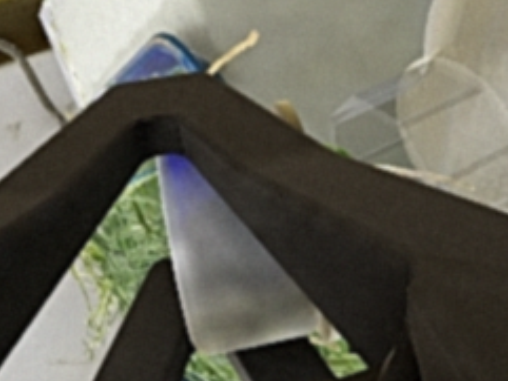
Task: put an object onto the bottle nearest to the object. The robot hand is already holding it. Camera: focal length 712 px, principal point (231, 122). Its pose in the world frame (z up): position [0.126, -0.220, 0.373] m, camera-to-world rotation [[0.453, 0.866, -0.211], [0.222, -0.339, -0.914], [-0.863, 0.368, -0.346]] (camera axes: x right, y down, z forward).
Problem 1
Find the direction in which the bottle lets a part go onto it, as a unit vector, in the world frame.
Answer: [0.00, 0.00, -1.00]

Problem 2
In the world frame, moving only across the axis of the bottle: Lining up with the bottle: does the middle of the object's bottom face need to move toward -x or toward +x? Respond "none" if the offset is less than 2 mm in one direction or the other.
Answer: none

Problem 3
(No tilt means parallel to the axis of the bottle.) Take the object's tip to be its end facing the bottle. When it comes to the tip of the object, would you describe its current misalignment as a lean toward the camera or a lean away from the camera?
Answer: Toward

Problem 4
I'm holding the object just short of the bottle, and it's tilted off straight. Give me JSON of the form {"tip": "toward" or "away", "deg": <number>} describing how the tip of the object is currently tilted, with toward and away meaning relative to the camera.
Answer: {"tip": "toward", "deg": 14}

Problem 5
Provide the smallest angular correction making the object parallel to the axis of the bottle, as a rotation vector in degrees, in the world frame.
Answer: [-13, 15, 0]

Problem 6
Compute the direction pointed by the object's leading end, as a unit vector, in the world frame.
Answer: [0.26, 0.23, -0.94]

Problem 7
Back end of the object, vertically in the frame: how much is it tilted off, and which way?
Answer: 15°, up

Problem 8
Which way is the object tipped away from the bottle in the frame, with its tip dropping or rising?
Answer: dropping

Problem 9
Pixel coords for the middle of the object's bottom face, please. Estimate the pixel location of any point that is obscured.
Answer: (308, 217)

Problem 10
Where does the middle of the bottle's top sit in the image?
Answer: (380, 179)

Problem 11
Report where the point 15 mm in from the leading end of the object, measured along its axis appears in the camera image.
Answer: (200, 240)

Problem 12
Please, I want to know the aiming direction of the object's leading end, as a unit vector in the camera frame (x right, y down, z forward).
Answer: [0.98, -0.19, 0.06]

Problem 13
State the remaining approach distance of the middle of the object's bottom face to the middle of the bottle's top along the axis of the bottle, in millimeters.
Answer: 12.7 mm

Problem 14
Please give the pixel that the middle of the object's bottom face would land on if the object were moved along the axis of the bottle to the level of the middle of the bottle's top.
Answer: (381, 180)
